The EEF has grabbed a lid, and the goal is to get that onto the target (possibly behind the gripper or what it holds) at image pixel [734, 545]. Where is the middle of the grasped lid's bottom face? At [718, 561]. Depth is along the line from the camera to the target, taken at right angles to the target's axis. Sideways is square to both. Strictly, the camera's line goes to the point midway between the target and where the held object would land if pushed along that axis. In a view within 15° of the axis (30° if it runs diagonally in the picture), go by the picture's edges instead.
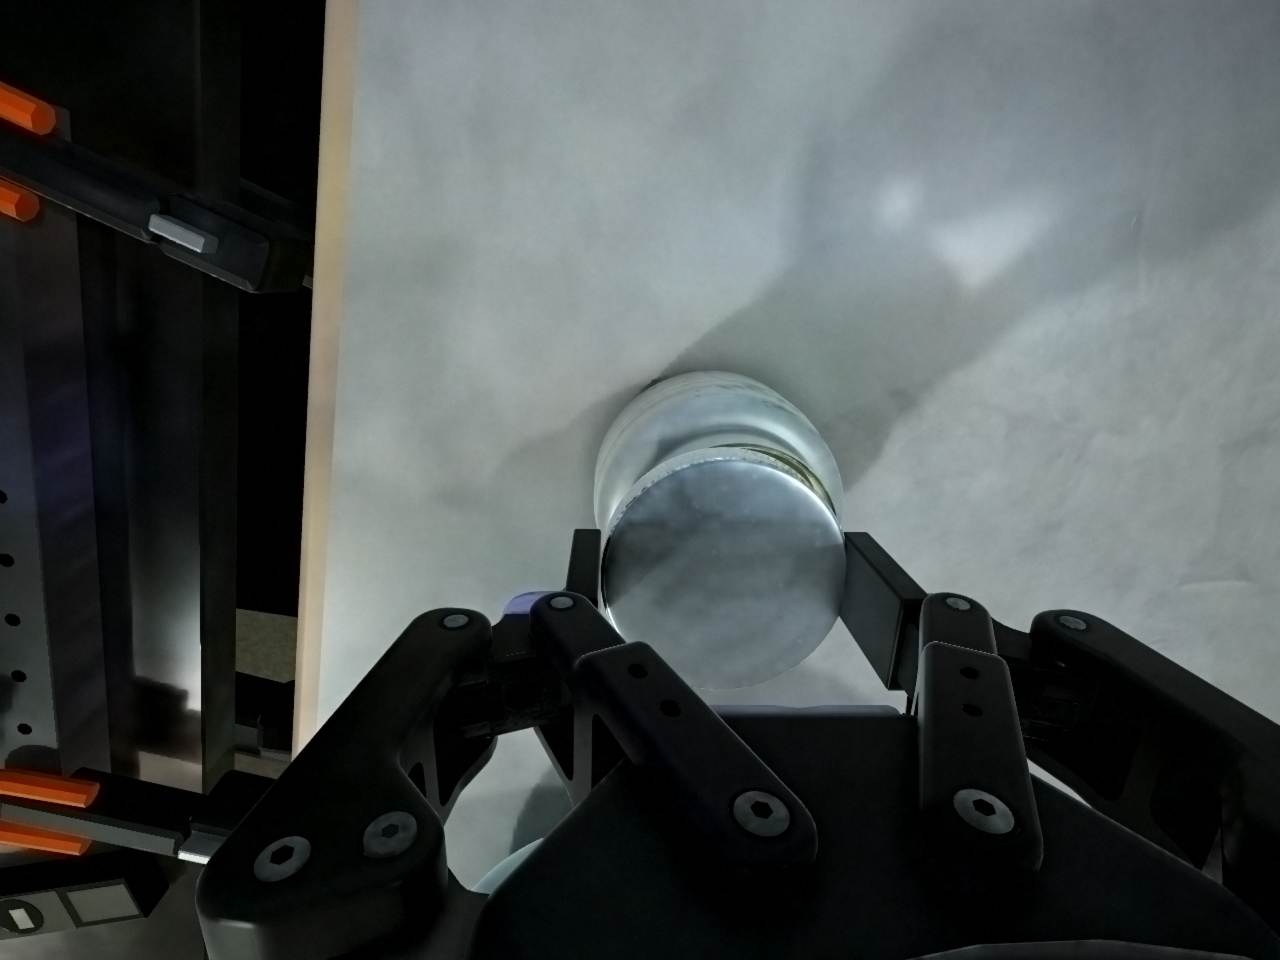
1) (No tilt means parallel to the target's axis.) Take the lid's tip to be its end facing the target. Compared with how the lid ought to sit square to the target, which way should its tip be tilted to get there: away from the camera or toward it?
Toward it
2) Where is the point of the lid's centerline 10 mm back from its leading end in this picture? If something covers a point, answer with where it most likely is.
[724, 576]
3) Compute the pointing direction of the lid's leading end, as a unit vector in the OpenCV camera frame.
[-0.02, -0.25, 0.97]
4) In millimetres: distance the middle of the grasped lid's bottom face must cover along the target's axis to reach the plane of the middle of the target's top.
5.1 mm
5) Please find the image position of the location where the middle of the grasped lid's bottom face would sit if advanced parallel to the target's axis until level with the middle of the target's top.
[715, 553]
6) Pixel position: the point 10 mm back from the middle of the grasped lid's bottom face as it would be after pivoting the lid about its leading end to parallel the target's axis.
[725, 578]
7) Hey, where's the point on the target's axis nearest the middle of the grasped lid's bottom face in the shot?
[738, 553]
